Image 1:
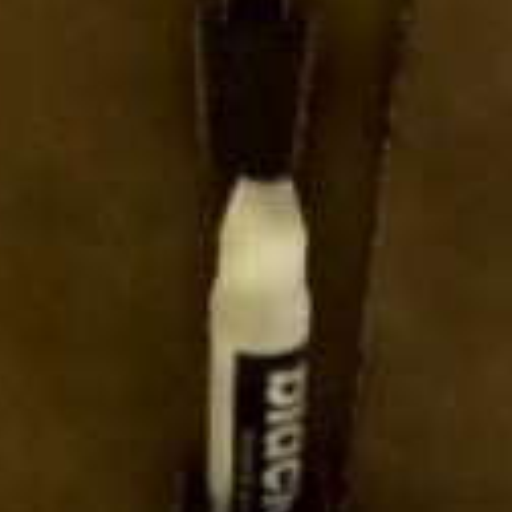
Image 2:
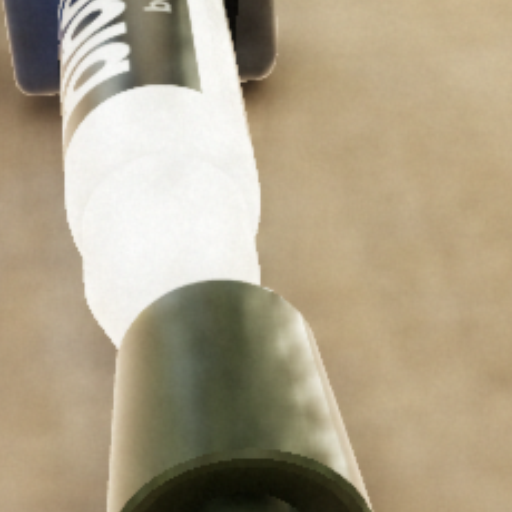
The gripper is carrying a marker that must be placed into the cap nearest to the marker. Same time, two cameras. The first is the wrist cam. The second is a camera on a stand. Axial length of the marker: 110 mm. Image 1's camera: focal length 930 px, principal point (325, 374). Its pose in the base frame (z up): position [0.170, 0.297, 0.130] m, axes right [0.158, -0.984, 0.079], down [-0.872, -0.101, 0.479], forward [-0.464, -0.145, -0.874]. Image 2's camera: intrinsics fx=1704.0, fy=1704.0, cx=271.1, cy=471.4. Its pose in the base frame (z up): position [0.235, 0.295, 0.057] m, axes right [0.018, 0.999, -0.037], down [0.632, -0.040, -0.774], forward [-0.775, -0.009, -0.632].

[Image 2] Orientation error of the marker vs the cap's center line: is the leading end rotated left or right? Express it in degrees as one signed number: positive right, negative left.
0

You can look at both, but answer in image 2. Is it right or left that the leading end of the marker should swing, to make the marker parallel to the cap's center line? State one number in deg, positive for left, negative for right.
0

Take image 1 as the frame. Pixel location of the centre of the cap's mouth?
(249, 161)

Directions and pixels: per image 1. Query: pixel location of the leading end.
(265, 176)

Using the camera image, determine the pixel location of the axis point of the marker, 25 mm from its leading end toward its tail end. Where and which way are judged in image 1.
(259, 313)

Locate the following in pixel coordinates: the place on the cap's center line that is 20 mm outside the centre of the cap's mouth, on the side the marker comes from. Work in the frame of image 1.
(245, 275)

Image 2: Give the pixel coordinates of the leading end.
(180, 350)

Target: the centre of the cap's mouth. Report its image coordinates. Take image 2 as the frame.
(216, 362)

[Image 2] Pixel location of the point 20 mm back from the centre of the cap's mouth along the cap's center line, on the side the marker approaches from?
(199, 228)

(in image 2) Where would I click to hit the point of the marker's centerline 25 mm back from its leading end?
(162, 192)

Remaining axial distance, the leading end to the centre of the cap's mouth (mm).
2 mm

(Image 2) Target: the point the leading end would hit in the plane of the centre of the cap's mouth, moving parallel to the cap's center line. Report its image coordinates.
(182, 368)

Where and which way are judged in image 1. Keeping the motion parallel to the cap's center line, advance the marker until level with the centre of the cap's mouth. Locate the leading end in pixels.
(266, 162)

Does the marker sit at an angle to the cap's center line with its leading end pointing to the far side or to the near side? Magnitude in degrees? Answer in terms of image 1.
0 degrees
